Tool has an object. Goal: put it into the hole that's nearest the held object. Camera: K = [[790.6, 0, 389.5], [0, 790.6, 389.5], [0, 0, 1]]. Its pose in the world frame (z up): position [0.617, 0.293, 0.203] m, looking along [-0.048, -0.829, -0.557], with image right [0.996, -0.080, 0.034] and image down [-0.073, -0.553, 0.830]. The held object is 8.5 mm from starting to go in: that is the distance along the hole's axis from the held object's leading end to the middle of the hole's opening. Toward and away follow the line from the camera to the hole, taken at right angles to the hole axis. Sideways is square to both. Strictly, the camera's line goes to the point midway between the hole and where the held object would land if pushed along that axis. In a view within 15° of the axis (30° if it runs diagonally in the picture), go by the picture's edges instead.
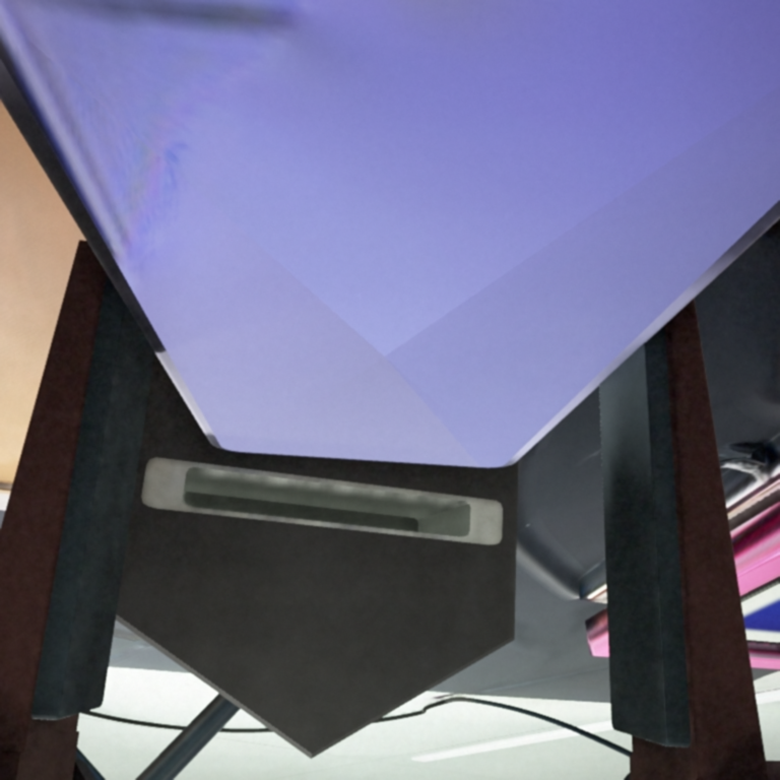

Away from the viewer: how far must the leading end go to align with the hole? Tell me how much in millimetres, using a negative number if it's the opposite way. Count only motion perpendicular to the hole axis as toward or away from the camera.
-12
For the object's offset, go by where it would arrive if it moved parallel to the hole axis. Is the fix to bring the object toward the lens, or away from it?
Toward the lens, 12 mm.
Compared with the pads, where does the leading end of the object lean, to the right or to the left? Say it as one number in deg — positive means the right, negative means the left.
+0.1
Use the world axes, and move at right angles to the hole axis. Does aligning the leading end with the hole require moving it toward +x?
no
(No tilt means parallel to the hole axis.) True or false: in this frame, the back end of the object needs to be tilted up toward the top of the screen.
False
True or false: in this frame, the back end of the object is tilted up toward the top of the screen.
True
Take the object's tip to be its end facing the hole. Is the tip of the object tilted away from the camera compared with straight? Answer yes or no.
yes
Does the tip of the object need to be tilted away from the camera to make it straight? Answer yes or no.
no
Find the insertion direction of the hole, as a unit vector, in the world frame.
[-0.37, -0.88, -0.30]
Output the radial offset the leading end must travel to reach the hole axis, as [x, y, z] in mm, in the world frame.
[-5.3, -2.3, 13.2]
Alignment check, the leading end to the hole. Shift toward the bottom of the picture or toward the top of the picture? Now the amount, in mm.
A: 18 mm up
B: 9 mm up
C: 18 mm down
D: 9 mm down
D
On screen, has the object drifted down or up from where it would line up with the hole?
Up
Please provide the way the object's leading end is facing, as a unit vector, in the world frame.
[-0.14, -0.95, -0.29]
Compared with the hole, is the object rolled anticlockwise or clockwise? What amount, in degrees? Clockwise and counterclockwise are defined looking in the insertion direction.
anticlockwise, 1.1 degrees
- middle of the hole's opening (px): [334, 503]
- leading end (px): [364, 444]
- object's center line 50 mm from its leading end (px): [376, 381]
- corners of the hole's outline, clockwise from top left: [187, 466], [471, 501], [469, 538], [181, 505]
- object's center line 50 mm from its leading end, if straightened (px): [440, 391]
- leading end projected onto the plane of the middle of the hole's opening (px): [354, 450]
